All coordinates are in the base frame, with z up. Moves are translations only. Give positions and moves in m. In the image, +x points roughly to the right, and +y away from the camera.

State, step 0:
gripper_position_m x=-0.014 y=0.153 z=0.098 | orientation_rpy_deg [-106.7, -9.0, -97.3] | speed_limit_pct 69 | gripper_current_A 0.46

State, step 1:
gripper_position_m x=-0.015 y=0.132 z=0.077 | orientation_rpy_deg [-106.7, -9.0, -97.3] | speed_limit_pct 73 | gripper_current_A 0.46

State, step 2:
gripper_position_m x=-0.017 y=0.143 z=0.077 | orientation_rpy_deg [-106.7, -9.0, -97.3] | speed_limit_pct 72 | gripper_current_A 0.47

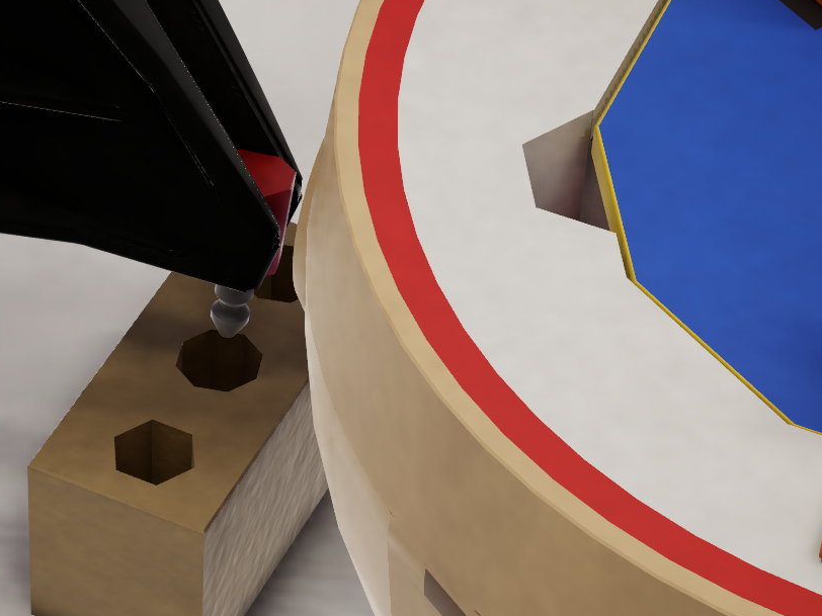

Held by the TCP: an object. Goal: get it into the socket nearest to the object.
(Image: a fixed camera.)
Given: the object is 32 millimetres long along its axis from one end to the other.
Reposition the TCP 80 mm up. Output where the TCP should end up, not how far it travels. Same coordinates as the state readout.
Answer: x=-0.017 y=0.143 z=0.157
